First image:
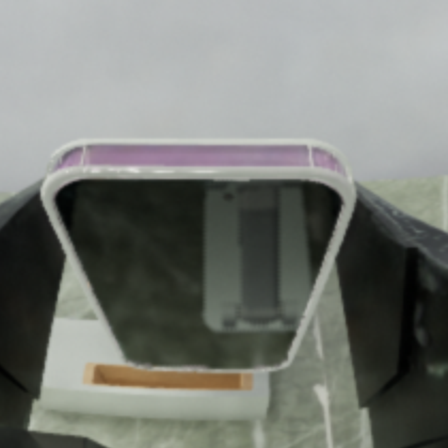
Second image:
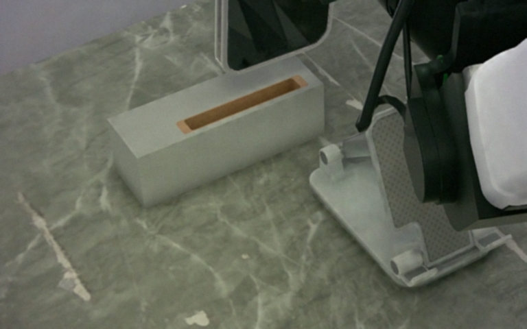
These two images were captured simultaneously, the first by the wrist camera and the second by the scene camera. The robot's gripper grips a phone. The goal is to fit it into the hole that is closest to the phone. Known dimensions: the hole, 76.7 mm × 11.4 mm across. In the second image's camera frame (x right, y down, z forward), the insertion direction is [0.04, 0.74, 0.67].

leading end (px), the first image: [205, 362]
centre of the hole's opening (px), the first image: [166, 378]
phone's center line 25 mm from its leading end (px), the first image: [205, 345]
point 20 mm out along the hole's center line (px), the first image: [162, 363]
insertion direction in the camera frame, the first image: [0.08, 0.75, 0.65]
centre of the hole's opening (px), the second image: [242, 103]
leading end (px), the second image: [273, 57]
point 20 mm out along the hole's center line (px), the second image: [241, 78]
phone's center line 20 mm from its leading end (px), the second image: [274, 32]
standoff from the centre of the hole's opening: 28.5 mm
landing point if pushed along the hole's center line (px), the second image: [274, 94]
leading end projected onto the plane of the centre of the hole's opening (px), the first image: [208, 383]
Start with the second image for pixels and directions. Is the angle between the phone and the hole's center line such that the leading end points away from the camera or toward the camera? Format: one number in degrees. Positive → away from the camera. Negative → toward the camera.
4.3
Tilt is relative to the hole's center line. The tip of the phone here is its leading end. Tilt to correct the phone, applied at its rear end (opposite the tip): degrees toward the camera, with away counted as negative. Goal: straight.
-4.3°
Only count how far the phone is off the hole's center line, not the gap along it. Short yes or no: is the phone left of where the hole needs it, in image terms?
No
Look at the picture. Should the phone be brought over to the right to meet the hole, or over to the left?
left
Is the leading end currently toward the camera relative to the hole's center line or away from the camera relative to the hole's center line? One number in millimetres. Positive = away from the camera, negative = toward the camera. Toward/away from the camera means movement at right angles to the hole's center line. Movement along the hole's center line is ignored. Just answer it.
7.5
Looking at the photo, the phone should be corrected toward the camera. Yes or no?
Yes
